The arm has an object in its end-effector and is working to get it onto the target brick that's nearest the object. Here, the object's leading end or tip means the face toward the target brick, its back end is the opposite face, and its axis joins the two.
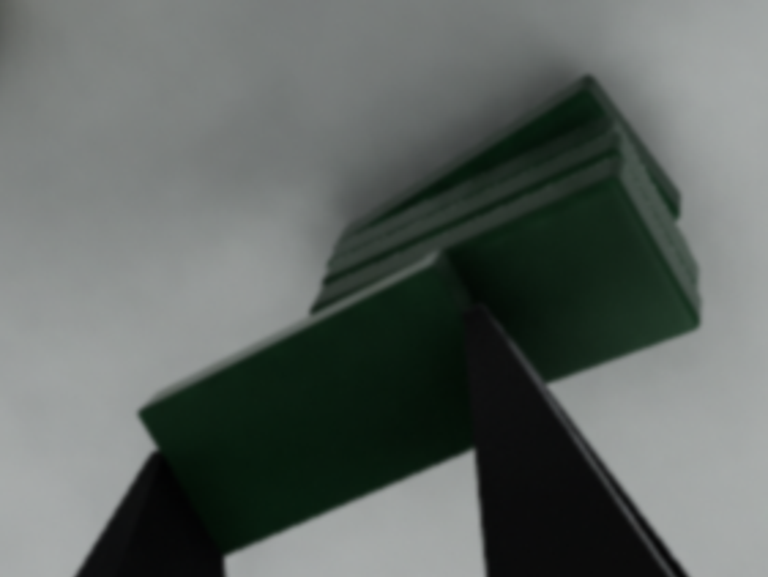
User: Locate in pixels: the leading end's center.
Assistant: x=335, y=398

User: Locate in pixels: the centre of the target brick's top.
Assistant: x=494, y=321

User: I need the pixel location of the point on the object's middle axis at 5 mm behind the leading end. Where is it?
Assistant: x=325, y=414

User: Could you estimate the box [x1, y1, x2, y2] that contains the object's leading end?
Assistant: [155, 247, 532, 533]

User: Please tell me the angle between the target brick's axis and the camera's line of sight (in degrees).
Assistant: 32.0°

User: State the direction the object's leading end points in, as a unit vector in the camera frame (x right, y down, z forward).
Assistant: [0.29, -0.29, 0.91]

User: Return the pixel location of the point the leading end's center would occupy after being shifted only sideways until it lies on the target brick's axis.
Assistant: x=485, y=351

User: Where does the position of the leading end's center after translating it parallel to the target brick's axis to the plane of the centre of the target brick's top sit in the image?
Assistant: x=348, y=369

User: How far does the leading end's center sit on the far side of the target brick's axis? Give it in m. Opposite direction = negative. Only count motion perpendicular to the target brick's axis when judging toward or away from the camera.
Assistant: +0.0142

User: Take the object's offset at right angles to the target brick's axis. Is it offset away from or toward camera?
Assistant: Away

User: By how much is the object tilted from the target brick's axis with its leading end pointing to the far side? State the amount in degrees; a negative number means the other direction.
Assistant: +12.0

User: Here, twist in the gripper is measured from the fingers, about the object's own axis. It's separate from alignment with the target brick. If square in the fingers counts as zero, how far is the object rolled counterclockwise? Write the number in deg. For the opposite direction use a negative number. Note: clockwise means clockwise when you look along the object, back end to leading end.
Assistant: +1.1

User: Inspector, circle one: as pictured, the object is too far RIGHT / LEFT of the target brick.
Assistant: Left

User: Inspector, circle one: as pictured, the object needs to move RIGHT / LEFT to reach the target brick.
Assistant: Right

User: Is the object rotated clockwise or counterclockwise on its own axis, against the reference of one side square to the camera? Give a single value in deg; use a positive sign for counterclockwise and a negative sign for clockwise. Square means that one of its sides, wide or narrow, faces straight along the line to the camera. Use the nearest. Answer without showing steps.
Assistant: -28.7
